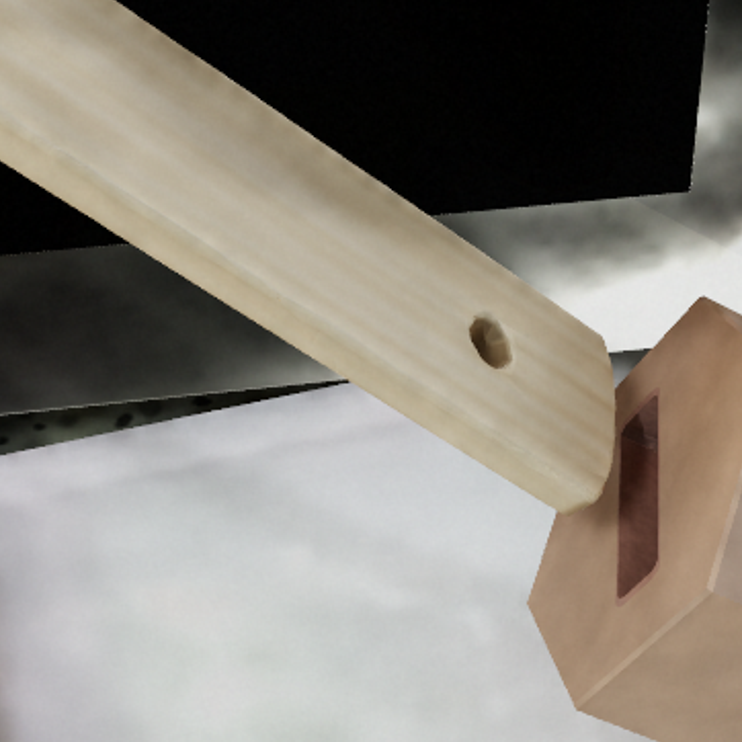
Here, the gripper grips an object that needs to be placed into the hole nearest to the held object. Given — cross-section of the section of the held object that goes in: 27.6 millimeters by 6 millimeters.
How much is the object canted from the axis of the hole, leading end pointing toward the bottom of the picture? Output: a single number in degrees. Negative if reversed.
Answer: +7
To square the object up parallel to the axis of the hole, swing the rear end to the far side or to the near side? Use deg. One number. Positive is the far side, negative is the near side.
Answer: +12
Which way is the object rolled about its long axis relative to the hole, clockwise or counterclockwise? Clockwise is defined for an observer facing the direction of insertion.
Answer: clockwise
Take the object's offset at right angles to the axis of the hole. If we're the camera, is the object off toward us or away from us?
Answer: toward us
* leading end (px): (602, 435)
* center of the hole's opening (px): (638, 493)
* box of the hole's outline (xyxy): [617, 390, 658, 603]
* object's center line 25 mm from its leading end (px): (459, 340)
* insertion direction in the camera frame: [0.87, 0.38, 0.31]
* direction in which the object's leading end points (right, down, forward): [0.73, 0.46, 0.50]
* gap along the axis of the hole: 9.4 mm
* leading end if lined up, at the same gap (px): (578, 466)
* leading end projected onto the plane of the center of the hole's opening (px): (663, 463)
